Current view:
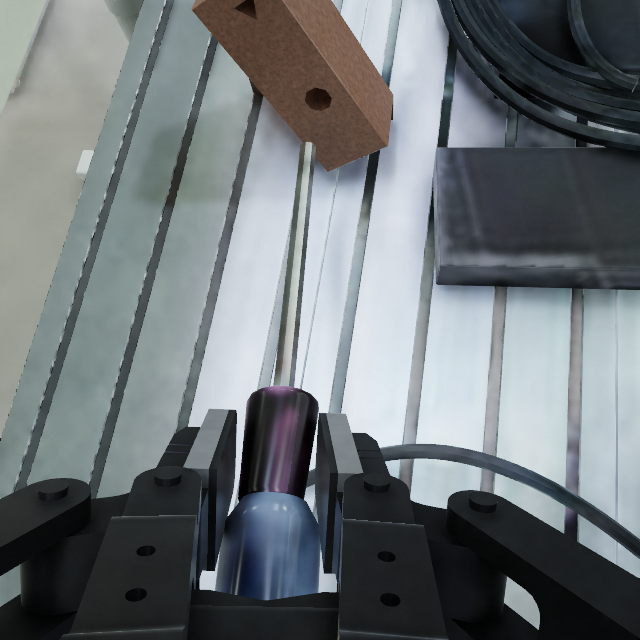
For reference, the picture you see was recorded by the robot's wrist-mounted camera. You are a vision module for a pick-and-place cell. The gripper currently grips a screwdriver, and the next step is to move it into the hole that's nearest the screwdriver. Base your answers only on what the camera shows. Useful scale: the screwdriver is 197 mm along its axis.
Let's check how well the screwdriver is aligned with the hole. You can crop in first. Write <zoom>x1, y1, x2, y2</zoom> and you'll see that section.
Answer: <zoom>200, 60, 390, 250</zoom>
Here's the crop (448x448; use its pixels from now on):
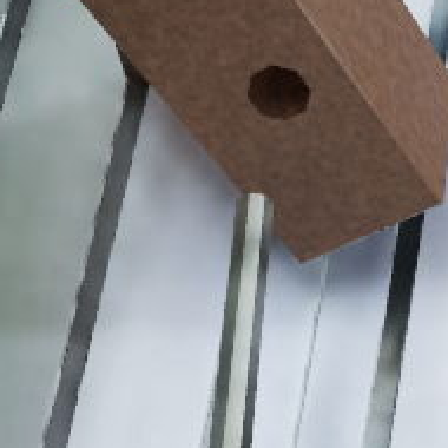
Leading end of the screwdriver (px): x=254, y=208
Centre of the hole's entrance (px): x=278, y=93
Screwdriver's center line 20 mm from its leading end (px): x=245, y=299
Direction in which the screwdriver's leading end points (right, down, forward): [0.05, -0.82, 0.57]
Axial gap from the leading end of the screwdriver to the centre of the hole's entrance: 28 mm
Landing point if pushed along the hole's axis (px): x=278, y=91
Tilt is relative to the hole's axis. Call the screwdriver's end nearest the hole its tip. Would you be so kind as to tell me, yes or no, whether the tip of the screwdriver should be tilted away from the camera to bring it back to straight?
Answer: No
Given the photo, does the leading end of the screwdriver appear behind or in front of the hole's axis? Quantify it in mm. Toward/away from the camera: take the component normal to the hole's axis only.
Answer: 0 mm
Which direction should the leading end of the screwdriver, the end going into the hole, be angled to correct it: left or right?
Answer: right
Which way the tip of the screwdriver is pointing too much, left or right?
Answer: It points too much to the left.
